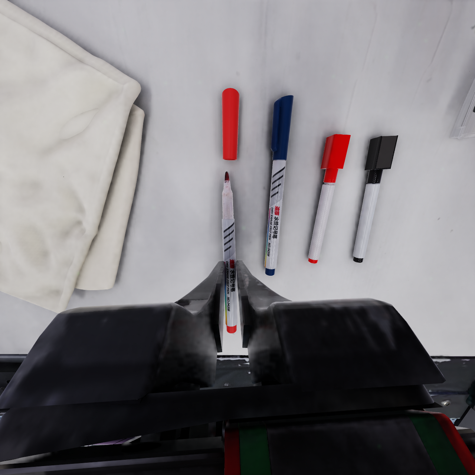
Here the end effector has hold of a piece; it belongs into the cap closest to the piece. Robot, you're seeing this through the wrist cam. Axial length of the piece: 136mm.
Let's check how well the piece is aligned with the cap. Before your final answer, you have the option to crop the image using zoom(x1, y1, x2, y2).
zoom(160, 140, 260, 240)
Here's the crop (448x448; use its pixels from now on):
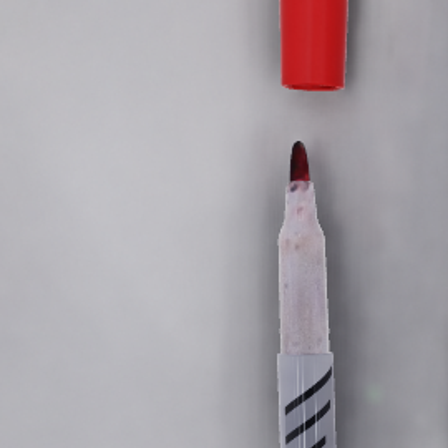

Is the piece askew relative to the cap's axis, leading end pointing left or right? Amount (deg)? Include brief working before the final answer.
Leading end at (298, 141)
50 mm back along its center line: (307, 428)
If it were straight, that would be at (296, 417)
The difference has a component of 11.0 px right
At about 5.32 px/mm, that's 11.0 / 5.32 = 2.1 mm
Its tail end leans asin(2.1 / 50) = 2° that way, so its leading end points left
Answer: 2° left

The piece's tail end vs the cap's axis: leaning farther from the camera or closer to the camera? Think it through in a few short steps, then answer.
If it were straight, the piece would be seen about 88° from end-on
It's seen about 78° from end-on
Its tail end leans 88 - 78 = 10° closer to the camera, so its leading end points farther from the camera
Answer: closer

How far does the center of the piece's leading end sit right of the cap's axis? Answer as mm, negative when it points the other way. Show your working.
Leading end at (298, 141), cap at (312, 87)
Gap along the axis ≈ 8.7 mm
Pushed straight in, it lands at (298, 86)
Its miss has a component of 13.9 px left
Scale that way ≈ 5.91 px/mm
Offset = 13.9 / 5.91 = 2.4 mm
Answer: -2.4
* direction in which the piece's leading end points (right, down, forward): [-0.02, -0.99, -0.17]
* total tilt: 10°
